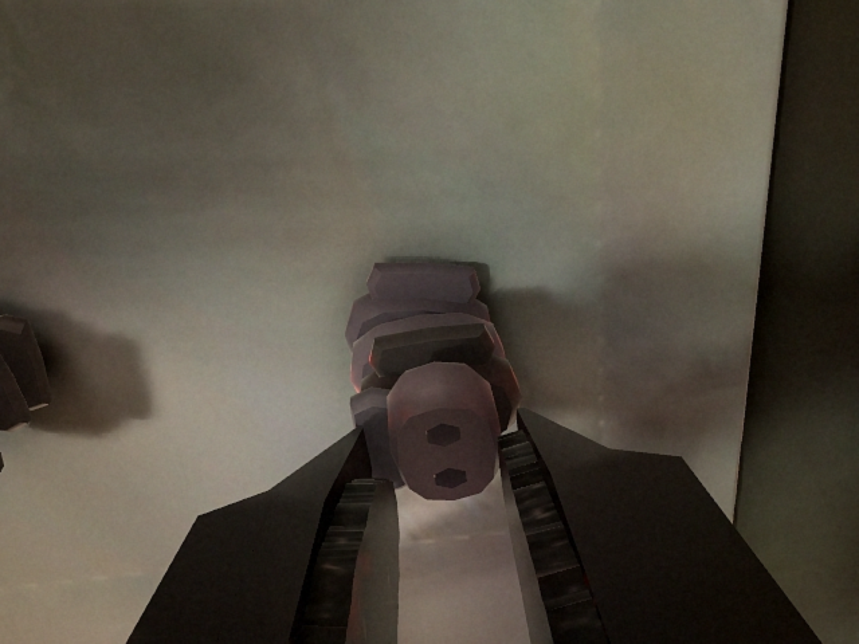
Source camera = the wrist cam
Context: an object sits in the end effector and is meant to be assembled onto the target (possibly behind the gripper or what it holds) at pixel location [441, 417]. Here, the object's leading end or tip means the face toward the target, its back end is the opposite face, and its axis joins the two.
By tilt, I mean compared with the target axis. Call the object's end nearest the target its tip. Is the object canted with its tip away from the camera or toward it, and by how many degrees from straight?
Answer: Tip toward the camera, 13°

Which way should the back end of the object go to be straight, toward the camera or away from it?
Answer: Toward the camera, by 13°.

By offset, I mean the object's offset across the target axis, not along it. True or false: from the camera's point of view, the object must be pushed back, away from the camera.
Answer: True
